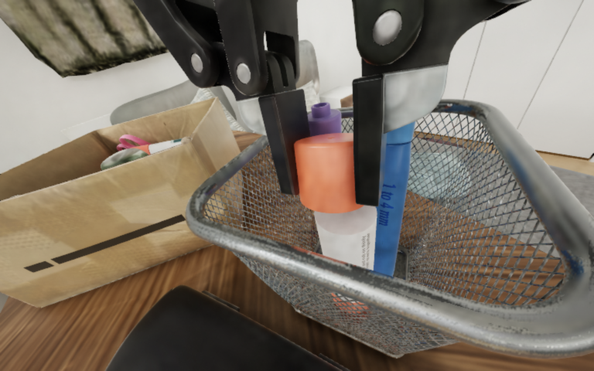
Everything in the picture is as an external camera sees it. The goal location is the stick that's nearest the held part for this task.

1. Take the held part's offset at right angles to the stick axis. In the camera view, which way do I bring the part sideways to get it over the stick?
To the right

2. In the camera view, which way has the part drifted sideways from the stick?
To the left

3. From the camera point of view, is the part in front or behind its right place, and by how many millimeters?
Behind, 1.3 mm

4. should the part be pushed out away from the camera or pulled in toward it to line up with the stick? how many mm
pulled in toward the camera, 1.3 mm

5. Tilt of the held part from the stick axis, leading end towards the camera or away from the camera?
towards

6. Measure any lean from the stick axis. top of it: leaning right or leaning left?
right

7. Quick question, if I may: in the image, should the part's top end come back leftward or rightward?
It should come back 4° leftward.
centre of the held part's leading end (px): (333, 196)
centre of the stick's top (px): (344, 210)
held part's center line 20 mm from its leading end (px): (331, 149)
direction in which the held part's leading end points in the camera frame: [0.10, 0.92, 0.37]
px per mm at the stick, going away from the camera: 1.7
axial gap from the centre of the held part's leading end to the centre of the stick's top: 7.4 mm
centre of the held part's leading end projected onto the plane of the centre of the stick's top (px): (334, 209)
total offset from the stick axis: 4.2 mm
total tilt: 16°
